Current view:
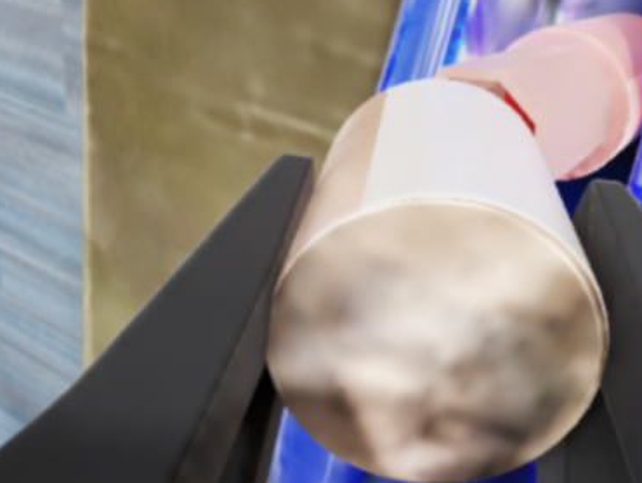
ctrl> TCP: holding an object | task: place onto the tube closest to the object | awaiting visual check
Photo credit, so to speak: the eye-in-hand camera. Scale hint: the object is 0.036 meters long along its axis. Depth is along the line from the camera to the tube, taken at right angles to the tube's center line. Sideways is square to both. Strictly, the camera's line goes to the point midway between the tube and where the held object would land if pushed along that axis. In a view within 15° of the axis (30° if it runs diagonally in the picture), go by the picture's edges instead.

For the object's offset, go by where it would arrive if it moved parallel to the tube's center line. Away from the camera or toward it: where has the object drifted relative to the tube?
Away from it
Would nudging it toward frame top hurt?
No
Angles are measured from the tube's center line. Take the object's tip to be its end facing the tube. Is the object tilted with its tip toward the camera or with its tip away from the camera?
It's tilted 21° with its tip away from the camera.
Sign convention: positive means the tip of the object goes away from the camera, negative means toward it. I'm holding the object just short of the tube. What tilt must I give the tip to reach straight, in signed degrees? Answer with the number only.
-21
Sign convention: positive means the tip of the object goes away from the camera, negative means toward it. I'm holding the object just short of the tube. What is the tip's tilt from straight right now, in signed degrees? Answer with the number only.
21
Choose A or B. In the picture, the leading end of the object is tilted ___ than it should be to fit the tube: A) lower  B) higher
B
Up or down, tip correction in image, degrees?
Down 18°
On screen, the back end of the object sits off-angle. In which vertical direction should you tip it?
Up
